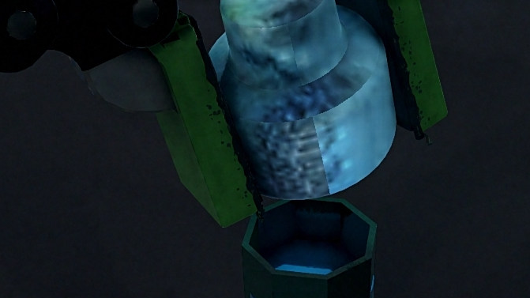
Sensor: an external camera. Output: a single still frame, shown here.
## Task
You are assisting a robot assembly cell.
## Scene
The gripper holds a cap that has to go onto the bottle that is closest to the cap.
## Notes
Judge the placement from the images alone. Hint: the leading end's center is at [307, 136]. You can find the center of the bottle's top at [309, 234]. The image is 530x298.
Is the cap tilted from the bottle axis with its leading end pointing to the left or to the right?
Right
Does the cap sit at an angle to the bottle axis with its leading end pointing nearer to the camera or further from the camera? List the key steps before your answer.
If it were straight, the cap would be seen about 57° from end-on
It's seen about 45° from end-on
Its top leans 57 - 45 = 12° nearer to the camera, so its leading end points further from the camera
Answer: Further
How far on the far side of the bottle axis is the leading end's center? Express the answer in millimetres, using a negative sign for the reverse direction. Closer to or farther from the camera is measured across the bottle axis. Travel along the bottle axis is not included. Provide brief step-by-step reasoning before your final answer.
Leading end at [307, 136], bottle at [309, 234]
Gap along the axis ≈ 24.5 mm
Pushed straight on, it lands at [307, 233]
Its miss has a component of 1.0 px further from the camera
Scale that way ≈ 2.96 px/mm
Offset = 1.0 / 2.96 = 0.3 mm
Answer: +0.3
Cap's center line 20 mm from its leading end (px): [289, 59]
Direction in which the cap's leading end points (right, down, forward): [0.22, 0.62, 0.75]
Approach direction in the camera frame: [0.05, 0.78, 0.62]
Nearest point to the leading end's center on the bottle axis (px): [309, 137]
